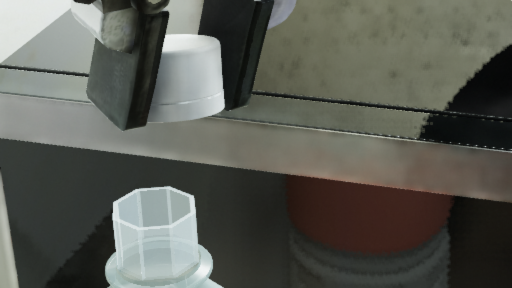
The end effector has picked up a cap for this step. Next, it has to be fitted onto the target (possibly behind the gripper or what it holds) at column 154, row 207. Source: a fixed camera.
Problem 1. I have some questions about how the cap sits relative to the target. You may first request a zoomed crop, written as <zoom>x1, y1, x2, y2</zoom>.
<zoom>80, 0, 340, 260</zoom>
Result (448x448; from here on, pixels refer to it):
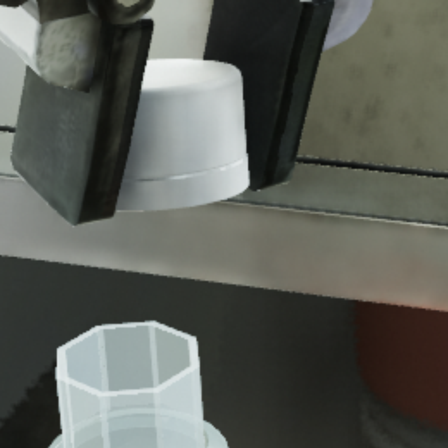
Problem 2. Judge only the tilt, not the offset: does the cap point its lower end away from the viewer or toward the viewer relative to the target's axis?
toward
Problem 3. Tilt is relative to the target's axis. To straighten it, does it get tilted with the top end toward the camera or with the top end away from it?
Top toward
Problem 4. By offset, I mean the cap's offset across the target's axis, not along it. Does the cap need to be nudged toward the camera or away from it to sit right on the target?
Toward it
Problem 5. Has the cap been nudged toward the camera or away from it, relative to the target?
Away from it
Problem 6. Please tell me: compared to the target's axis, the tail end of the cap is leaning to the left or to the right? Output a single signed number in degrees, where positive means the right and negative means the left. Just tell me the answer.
+1
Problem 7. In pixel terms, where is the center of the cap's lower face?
(157, 190)
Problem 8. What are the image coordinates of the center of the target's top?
(127, 357)
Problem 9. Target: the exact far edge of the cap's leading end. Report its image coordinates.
(155, 171)
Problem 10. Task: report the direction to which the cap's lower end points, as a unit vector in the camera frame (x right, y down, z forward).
[0.05, 0.97, 0.25]
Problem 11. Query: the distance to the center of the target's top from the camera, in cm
34.3 cm
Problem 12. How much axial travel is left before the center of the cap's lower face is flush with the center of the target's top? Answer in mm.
26.0 mm
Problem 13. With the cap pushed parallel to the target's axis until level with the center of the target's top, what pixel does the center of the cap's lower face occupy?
(167, 324)
